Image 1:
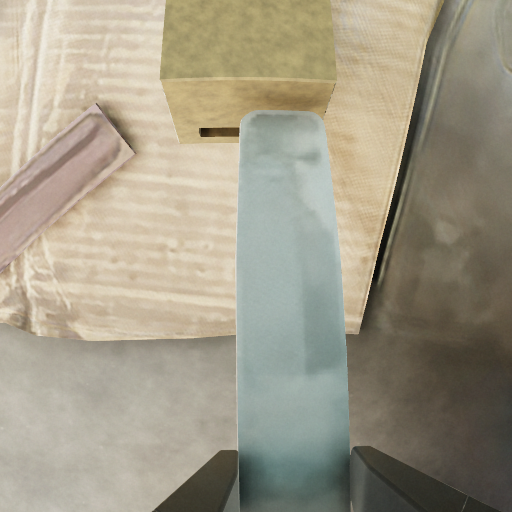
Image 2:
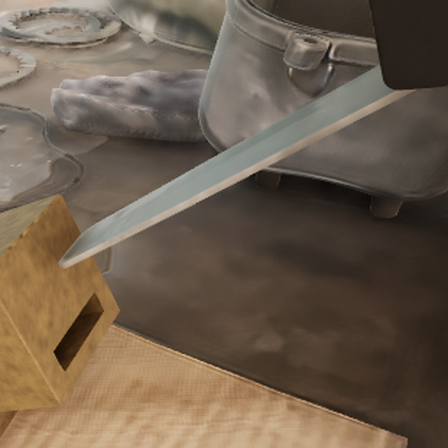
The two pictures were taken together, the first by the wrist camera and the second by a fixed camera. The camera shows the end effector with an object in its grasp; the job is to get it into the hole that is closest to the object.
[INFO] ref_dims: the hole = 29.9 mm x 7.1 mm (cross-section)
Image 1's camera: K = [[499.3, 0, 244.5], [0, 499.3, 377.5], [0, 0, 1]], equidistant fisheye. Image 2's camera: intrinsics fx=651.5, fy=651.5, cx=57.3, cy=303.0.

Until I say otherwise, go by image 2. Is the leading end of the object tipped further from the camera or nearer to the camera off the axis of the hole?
Further
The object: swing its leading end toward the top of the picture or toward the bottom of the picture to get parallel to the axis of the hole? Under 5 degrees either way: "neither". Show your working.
Leading end at (70, 250)
50 mm back along its center line: (222, 169)
If it were straight, that would be at (240, 205)
The difference has a component of 38.2 px toward the top of the picture
At about 4.26 px/mm, that's 38.2 / 4.26 = 9.0 mm
Its rear end leans asin(9.0 / 50) = 10° that way, so its leading end points toward the bottom of the picture
Final answer: Up
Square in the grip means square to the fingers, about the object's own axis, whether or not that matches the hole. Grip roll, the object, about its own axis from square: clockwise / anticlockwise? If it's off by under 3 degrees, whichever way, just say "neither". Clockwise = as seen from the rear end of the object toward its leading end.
neither
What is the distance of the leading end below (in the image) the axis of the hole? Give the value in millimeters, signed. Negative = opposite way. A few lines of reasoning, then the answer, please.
Leading end at (70, 250), hole at (80, 329)
Gap along the axis ≈ 2.8 mm
Pushed straight in, it lands at (62, 252)
Its miss has a component of 79.3 px toward the top of the picture
Scale that way ≈ 3.51 px/mm
Offset = 79.3 / 3.51 = 22.6 mm
Final answer: -22.6
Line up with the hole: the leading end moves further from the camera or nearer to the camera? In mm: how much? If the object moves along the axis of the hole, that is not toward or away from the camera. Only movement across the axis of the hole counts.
0.3 mm further
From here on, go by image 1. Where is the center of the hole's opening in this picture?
(246, 132)
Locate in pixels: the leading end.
(282, 111)
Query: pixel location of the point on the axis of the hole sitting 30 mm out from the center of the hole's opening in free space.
(246, 221)
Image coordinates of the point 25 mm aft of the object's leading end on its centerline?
(287, 186)
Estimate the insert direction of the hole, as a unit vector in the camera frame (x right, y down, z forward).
[0.00, -1.00, -0.05]
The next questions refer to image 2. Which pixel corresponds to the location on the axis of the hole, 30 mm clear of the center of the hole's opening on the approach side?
(174, 313)
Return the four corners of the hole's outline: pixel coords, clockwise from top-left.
(94, 291), (104, 310), (64, 372), (52, 352)
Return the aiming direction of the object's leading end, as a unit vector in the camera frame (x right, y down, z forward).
[-0.69, 0.33, 0.64]
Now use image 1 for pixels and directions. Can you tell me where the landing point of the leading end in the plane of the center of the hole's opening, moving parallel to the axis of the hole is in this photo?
(282, 102)
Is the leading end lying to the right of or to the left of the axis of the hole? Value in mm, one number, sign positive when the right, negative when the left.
10.7
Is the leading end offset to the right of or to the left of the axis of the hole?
Right
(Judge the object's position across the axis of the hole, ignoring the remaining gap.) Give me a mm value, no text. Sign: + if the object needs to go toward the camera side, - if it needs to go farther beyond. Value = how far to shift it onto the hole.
-19.9
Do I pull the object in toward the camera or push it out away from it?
Push it out away from the camera, 19.9 mm.
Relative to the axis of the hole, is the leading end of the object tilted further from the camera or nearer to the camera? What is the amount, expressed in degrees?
11 degrees further
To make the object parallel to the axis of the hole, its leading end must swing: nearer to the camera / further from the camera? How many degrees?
11 degrees nearer
